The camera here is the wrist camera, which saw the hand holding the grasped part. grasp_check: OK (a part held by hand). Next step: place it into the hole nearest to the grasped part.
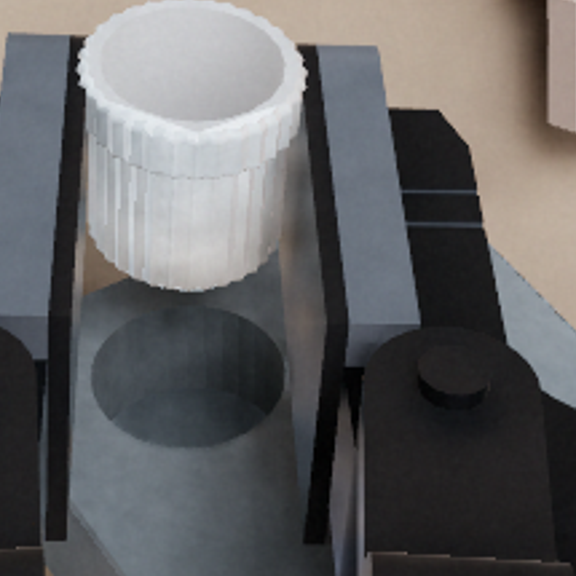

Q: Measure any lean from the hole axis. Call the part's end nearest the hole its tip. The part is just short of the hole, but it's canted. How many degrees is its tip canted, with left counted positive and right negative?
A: +3.9°
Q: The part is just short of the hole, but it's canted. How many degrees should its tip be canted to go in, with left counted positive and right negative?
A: -3.9°
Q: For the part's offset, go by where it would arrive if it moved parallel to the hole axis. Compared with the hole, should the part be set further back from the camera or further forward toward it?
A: Further back
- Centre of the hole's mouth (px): [187, 375]
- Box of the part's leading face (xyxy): [87, 169, 279, 299]
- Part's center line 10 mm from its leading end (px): [189, 139]
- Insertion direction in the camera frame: [-0.03, 0.77, 0.64]
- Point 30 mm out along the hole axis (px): [179, 116]
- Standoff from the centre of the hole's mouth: 1.89 cm
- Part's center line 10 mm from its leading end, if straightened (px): [180, 141]
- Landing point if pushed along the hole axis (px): [188, 389]
